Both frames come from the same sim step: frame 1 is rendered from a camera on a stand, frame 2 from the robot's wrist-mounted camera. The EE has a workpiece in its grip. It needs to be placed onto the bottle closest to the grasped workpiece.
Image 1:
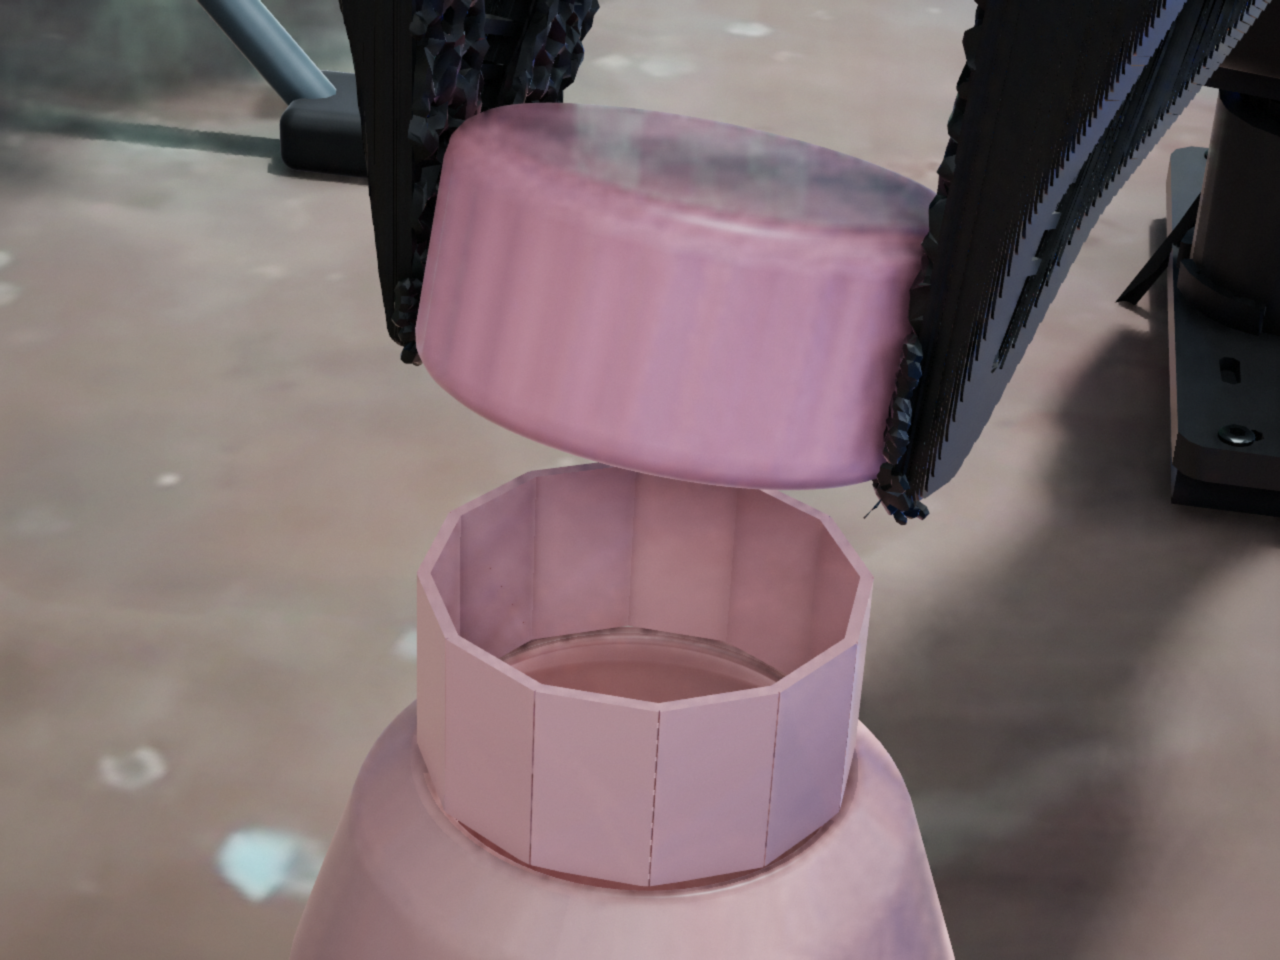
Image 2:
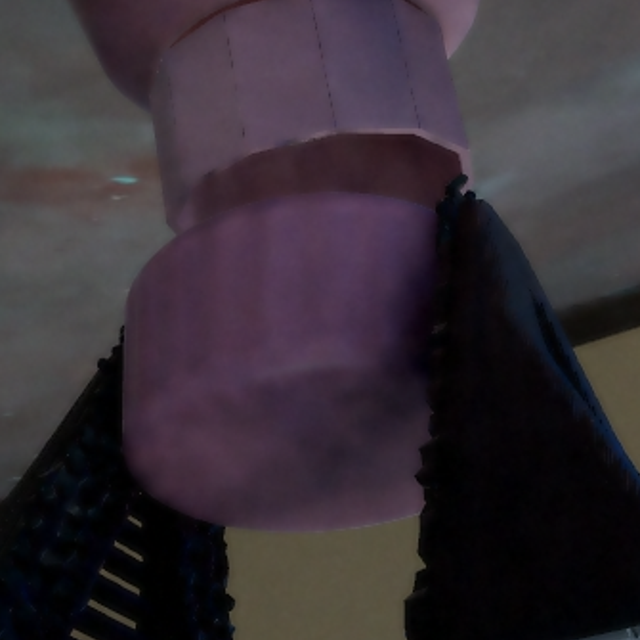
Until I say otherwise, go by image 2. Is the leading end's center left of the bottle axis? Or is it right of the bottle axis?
Left
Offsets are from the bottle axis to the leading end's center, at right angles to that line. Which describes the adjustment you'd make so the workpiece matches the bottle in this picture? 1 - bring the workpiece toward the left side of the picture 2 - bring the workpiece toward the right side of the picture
2
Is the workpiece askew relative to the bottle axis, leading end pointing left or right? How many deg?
Right, 4 deg
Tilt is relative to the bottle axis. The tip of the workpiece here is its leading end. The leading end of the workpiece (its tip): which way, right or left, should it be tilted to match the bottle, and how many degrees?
Left, 4°
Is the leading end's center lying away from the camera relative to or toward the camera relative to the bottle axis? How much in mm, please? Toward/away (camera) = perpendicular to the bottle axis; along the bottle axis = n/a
Toward, 5.3 mm
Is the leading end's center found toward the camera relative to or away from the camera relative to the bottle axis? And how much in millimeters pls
Toward, 5.3 mm
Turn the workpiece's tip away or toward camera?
toward
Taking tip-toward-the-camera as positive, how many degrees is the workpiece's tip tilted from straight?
-14 degrees
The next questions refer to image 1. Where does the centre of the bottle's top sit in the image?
[646, 574]
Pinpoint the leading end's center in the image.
[667, 404]
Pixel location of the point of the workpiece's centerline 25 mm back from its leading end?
[714, 170]
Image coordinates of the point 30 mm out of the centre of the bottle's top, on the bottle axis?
[660, 320]
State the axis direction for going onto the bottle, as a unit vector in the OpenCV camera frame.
[-0.04, 0.85, 0.52]
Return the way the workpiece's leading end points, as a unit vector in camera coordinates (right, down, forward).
[-0.19, 0.93, 0.31]
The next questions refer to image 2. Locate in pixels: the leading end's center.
[313, 300]
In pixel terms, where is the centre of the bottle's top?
[322, 203]
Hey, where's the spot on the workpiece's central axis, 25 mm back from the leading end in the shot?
[327, 458]
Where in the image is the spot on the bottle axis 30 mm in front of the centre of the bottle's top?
[357, 391]
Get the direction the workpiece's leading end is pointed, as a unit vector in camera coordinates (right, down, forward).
[-0.07, -0.84, 0.54]
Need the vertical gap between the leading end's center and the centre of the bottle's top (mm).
16.9 mm
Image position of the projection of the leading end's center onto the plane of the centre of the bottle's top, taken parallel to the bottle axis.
[294, 194]
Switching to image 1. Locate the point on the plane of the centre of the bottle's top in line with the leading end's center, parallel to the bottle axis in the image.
[659, 541]
